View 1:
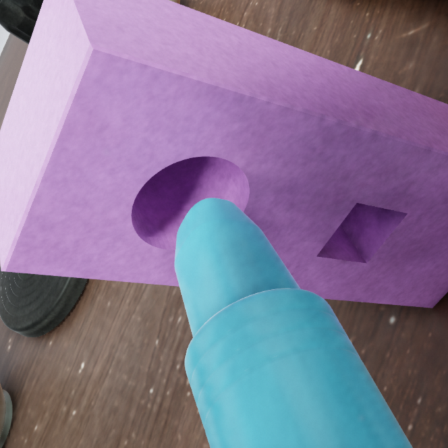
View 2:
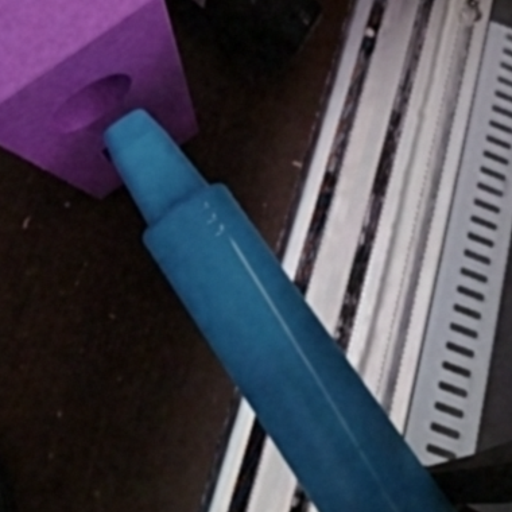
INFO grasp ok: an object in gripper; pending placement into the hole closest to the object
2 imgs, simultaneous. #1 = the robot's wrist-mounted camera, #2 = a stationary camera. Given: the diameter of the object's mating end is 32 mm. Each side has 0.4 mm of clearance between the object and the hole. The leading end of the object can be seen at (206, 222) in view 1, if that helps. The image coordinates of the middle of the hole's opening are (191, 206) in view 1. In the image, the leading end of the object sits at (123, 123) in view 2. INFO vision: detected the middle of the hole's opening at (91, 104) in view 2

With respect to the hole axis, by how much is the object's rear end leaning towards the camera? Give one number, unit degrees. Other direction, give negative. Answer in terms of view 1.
1
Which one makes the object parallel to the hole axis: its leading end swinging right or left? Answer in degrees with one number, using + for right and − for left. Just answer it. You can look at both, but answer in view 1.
-1
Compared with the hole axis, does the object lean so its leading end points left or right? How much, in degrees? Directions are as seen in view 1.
Right, 1°
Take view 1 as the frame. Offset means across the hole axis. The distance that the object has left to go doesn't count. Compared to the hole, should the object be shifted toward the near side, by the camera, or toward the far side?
Toward the far side, 6.2 mm.
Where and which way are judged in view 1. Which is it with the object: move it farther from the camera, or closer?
Move it farther from the camera, 6.2 mm.
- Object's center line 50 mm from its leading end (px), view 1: (285, 400)
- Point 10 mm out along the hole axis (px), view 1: (203, 231)
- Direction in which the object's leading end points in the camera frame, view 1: [-0.31, -0.66, 0.69]
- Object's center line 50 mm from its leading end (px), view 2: (207, 248)
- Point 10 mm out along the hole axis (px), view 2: (106, 127)
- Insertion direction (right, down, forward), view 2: [-0.55, -0.82, 0.16]
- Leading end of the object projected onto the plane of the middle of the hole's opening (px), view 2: (102, 92)
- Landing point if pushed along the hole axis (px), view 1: (190, 188)
